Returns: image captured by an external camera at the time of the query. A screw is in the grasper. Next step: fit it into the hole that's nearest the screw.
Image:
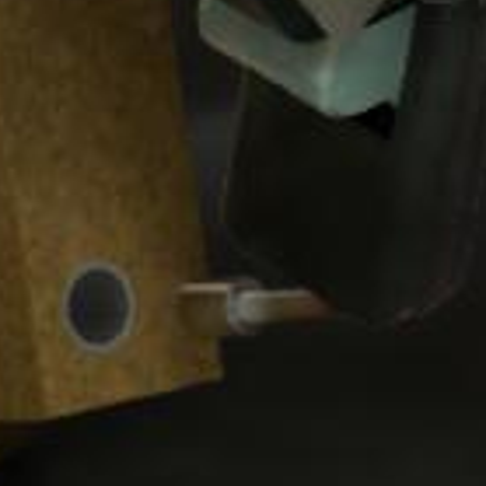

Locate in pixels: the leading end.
(196, 308)
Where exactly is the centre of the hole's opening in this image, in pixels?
(98, 306)
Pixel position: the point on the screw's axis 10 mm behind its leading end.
(267, 306)
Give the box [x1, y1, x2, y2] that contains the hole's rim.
[67, 268, 128, 345]
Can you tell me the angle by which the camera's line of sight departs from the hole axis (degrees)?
37
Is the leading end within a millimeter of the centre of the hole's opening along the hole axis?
Yes
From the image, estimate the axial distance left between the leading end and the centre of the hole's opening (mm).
1
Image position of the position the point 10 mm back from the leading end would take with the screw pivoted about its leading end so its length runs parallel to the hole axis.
(261, 307)
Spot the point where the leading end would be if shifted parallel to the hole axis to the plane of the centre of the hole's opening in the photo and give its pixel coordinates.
(191, 308)
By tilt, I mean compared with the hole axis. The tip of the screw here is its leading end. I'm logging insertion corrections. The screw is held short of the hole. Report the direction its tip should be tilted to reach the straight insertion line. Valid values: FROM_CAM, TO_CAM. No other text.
FROM_CAM
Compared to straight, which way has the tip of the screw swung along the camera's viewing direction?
Toward the camera
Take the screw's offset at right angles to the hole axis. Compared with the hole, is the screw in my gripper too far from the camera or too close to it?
It's too far from the camera.
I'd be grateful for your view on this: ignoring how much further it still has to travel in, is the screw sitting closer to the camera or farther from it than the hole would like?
farther
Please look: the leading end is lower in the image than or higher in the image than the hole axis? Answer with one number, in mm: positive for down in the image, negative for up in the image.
0
